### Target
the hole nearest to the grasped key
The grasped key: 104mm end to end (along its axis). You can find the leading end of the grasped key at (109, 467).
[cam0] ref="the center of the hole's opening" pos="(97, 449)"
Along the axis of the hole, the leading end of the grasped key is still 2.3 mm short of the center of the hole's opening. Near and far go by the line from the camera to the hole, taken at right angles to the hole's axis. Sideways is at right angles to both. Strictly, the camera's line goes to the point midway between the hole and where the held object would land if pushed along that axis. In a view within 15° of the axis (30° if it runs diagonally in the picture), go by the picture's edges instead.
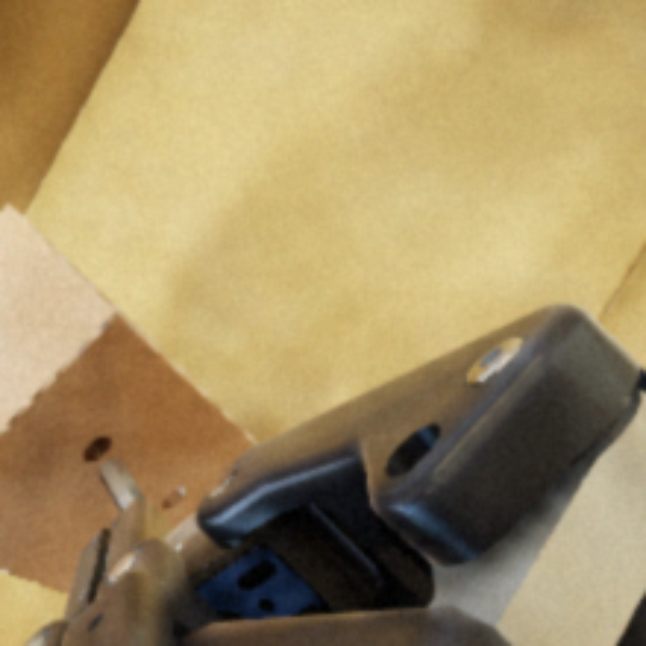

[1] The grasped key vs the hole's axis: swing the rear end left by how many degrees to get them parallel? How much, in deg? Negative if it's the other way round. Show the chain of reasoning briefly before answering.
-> Leading end at (109, 467)
10 mm back along its center line: (132, 505)
If it were straight, that would be at (141, 503)
The difference has a component of 7.7 px left
At about 5.4 px/mm, that's 7.7 / 5.4 = 1.4 mm
Its rear end leans asin(1.4 / 10) = 8° that way, so its leading end points right
Final answer: -8

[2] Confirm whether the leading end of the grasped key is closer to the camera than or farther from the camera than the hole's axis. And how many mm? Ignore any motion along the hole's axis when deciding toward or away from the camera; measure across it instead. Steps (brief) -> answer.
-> Leading end at (109, 467), hole at (97, 449)
Gap along the axis ≈ 2.3 mm
Pushed straight in, it lands at (102, 459)
Its miss has a component of 11.1 px farther from the camera
Scale that way ≈ 2.52 px/mm
Offset = 11.1 / 2.52 = 4.4 mm
Final answer: farther, 4.4 mm

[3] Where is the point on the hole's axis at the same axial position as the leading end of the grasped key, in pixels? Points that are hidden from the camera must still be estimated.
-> (104, 457)

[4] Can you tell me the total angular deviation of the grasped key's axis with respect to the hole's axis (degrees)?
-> 12 degrees
